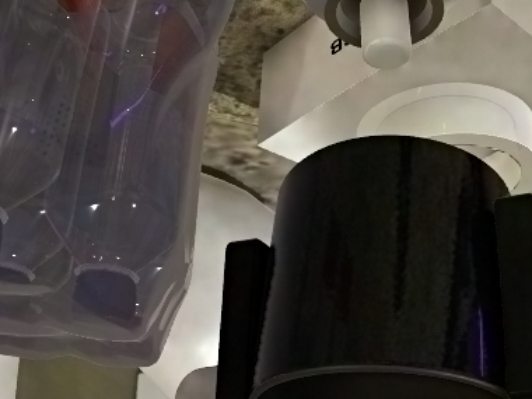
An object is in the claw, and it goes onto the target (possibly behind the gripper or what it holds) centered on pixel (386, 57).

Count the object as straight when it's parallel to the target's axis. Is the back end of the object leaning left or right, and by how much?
Left, 4°
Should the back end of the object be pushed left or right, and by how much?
Right, 4°
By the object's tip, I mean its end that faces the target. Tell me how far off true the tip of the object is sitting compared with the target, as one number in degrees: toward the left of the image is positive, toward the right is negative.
-4°
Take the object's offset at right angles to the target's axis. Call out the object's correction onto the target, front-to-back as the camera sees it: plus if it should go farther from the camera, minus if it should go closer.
-8.2 mm
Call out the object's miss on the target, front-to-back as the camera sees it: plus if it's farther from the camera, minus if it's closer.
+8.2 mm
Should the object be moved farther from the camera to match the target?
No
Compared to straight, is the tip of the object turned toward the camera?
No
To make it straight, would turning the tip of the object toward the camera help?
Yes
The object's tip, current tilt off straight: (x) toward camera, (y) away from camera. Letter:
y
